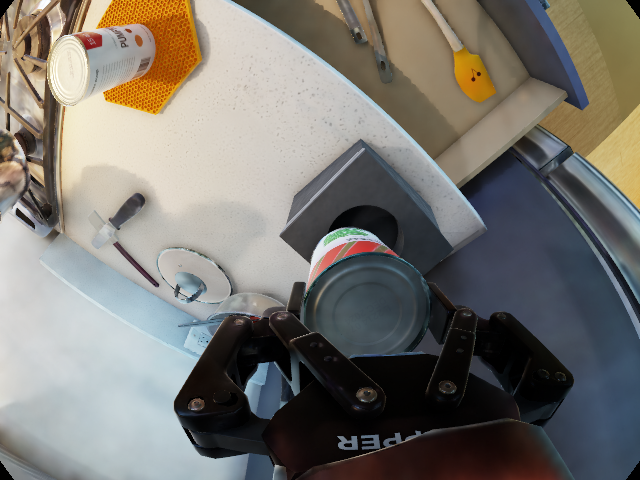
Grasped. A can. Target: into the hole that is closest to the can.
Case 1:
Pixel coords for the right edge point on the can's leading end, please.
(388, 259)
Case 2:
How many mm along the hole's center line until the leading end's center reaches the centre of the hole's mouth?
Can't tell exactly from this far: about 8 to 36 mm. A closer look would settle it.
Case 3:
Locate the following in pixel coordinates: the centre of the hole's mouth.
(365, 243)
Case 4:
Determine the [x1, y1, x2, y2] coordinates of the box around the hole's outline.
[326, 205, 403, 277]
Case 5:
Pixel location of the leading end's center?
(349, 266)
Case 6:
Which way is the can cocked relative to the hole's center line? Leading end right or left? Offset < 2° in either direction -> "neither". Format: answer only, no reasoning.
left
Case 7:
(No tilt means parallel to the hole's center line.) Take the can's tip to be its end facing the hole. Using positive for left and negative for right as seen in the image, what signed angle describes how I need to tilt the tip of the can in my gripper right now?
-5.4°
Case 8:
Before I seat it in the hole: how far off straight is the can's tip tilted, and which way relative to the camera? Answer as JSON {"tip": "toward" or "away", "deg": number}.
{"tip": "away", "deg": 10.5}
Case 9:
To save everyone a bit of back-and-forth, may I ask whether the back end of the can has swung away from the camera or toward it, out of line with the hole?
Toward
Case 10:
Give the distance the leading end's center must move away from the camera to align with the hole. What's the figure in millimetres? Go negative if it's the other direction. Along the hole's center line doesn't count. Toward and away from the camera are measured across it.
-10.2
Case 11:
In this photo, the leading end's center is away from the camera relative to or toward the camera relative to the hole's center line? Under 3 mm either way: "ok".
away
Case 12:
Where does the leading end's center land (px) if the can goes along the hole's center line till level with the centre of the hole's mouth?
(349, 254)
